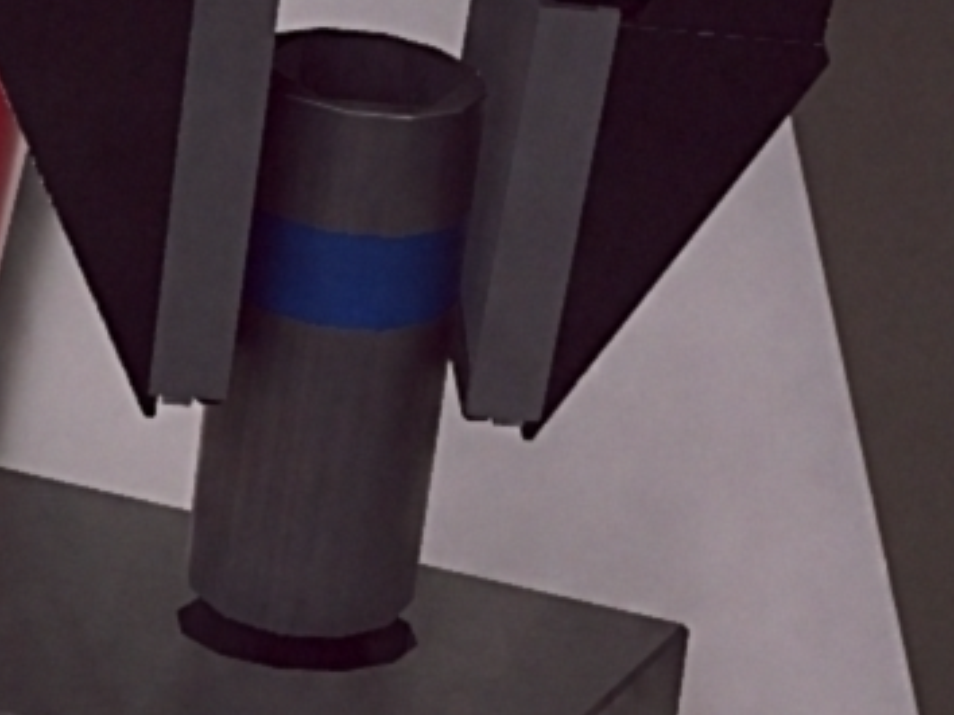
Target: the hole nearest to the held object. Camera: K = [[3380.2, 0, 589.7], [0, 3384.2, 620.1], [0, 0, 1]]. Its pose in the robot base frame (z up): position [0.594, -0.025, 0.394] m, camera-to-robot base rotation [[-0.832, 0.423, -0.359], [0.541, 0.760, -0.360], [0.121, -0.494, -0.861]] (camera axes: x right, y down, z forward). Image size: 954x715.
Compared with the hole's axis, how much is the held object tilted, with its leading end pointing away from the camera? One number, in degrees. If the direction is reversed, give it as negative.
9

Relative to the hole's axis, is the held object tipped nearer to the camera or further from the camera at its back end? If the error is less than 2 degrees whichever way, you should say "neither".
nearer

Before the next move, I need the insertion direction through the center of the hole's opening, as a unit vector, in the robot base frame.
[0.38, 0.53, -0.76]

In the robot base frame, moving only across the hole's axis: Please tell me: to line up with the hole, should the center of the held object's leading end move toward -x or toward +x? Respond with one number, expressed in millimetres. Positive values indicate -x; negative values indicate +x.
-1

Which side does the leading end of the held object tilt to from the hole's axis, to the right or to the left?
left

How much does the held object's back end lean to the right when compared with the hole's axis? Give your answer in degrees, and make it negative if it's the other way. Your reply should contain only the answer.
2

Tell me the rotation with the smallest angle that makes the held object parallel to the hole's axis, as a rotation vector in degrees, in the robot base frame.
[8, -4, 1]

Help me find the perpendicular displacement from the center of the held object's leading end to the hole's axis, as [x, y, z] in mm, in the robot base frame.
[0.9, 1.7, 1.6]

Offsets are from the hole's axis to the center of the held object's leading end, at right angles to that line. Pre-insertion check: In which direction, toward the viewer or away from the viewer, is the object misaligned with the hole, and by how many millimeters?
Away from the viewer, 2 mm

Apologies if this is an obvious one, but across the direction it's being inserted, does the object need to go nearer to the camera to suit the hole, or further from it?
nearer

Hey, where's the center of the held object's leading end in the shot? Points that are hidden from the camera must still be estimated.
x=299, y=582

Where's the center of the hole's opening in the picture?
x=297, y=627

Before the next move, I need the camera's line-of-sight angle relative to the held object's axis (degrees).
62

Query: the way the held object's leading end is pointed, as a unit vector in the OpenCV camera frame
[-0.15, 0.87, 0.47]

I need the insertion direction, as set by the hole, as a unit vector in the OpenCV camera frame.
[-0.12, 0.94, 0.33]

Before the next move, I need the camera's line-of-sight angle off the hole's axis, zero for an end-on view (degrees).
70

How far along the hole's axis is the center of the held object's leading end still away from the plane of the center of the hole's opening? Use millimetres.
3 mm

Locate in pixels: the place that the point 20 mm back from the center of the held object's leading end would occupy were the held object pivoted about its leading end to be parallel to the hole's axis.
x=321, y=355

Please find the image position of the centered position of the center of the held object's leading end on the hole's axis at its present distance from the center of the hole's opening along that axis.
x=300, y=592

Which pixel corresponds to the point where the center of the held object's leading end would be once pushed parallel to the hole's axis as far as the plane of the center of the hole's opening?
x=295, y=617
